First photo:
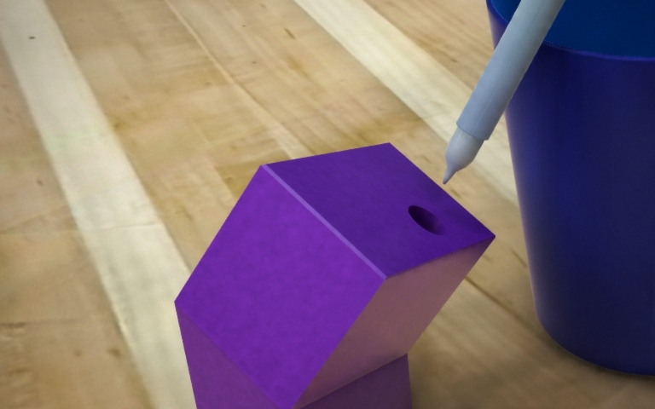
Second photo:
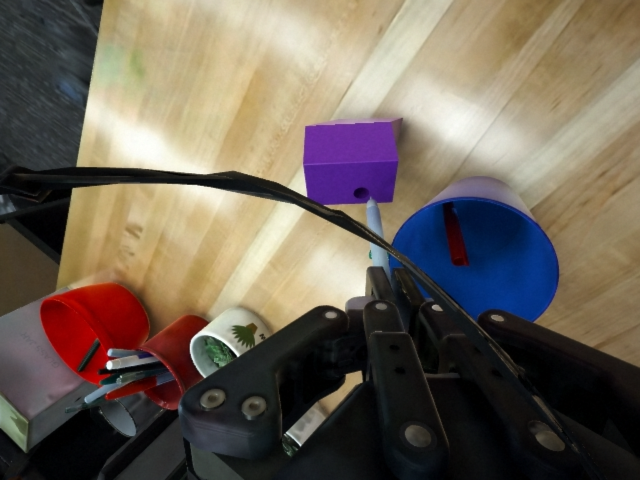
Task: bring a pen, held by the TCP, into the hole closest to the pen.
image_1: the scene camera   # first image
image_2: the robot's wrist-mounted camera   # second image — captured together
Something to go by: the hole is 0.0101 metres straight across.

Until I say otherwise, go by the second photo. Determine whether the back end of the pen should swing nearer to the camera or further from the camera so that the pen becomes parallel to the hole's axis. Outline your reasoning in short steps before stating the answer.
If it were straight, the pen would be seen about 46° from end-on
It's seen about 38° from end-on
Its back end leans 46 - 38 = 8° nearer to the camera, so its leading end points further from the camera
So: further
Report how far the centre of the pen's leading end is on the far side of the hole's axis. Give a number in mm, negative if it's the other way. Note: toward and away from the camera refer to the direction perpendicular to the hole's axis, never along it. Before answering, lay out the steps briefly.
The second photo: leading end at (370, 196), hole at (361, 193)
The first photo: leading end at (443, 183), hole at (427, 220)
Let g be the gap along the axis, d the offset away from the second photo's camera, and s the offset to the right in the second photo
s ≈ 5.8 mm
In the second photo it looks 2.9 mm out along the axis: 0.7 g + 0.71 d - 0.01 s = 2.9
In the first photo it looks 8.9 mm out along the axis: 0.93 g - 0.06 d + 0.37 s = 8.9
Solving: g = 7.1 mm, d = -2.8 mm
So: -2.8
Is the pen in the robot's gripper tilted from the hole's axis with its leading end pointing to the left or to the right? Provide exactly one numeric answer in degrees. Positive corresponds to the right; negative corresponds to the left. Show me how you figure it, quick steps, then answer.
Leading end at (370, 196)
50 mm back along its center line: (379, 255)
If it were straight, that would be at (378, 262)
The difference has a component of 1.5 px to the right
At about 1.9 px/mm, that's 1.5 / 1.9 = 0.8 mm
Its back end leans asin(0.8 / 50) = 1° that way, so its leading end points to the left
So: -1
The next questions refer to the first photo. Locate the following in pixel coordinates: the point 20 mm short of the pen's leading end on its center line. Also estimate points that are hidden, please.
(485, 107)
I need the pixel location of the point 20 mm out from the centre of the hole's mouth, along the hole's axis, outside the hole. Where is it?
(477, 150)
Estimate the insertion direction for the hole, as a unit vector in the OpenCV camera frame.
[-0.51, 0.76, 0.41]
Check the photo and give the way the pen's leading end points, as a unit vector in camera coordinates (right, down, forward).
[-0.42, 0.83, 0.36]
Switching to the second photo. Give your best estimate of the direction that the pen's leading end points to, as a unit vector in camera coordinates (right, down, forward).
[0.02, -0.71, 0.71]
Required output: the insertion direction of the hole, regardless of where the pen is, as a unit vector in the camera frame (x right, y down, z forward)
[0.01, -0.79, 0.61]
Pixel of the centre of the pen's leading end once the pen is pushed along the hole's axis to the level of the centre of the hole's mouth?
(370, 188)
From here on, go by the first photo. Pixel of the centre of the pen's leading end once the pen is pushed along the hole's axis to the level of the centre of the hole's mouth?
(426, 207)
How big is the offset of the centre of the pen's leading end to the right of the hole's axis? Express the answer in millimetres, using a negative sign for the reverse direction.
-1.8
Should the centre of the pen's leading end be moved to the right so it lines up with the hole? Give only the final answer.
yes
